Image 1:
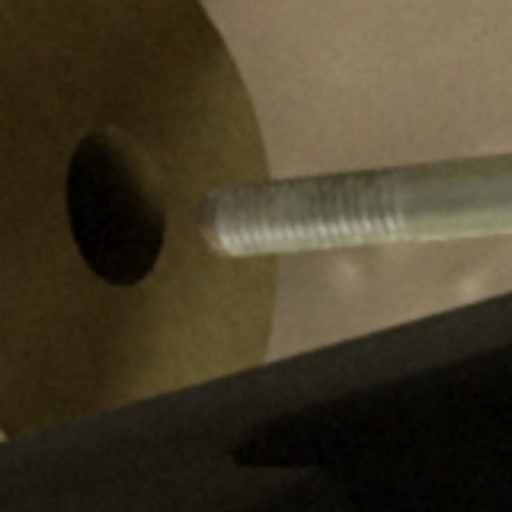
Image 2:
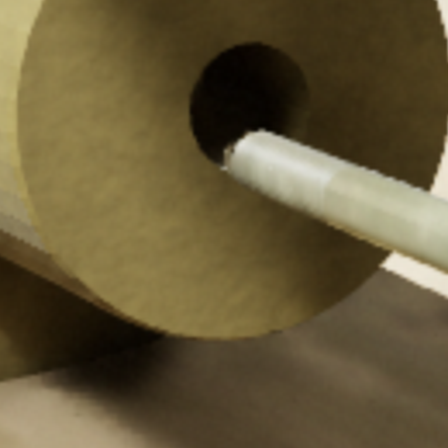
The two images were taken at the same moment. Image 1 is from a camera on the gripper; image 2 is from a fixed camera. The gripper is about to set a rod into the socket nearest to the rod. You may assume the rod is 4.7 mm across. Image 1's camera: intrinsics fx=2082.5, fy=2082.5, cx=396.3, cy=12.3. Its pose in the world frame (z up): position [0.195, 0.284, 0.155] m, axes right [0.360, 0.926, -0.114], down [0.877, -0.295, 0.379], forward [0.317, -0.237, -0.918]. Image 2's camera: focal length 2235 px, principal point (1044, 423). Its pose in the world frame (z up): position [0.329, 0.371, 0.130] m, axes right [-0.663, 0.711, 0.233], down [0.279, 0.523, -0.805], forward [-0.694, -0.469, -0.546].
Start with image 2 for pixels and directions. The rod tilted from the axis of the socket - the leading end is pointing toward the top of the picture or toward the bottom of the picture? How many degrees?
0°
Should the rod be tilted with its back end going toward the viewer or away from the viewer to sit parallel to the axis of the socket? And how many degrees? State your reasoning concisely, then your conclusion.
If it were straight, the rod would be seen about 32° from end-on
It's seen about 30° from end-on
Its back end leans 32 - 30 = 2° toward the viewer, so its leading end points away from the viewer
Final answer: away, 2°
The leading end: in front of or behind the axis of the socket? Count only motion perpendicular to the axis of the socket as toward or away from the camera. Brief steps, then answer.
Image 2: leading end at (242, 154), socket at (251, 108)
Image 1: leading end at (201, 223), socket at (117, 205)
Let g be the gap along the axis, d the offset away from image 2's camera, and s the offset downward in image 2
s ≈ 3.5 mm
In image 2 it looks 0.5 mm out along the axis: 0.53 g + 0.85 d - 0.01 s = 0.5
In image 1 it looks 5.1 mm out along the axis: 0.8 g + 0.05 d + 0.6 s = 5.1
Solving: g = 3.9 mm, d = -1.8 mm
Final answer: in front
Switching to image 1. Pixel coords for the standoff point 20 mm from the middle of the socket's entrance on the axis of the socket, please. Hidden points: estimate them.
(385, 159)
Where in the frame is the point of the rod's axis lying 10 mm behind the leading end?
(333, 210)
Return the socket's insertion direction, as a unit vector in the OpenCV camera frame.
[-0.86, 0.18, 0.48]
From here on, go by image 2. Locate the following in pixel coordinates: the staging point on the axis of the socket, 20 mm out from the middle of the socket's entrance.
(398, 164)
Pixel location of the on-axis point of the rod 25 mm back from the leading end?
(419, 226)
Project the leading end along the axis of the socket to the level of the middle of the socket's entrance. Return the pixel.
(215, 143)
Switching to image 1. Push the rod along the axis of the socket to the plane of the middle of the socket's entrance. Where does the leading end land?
(153, 231)
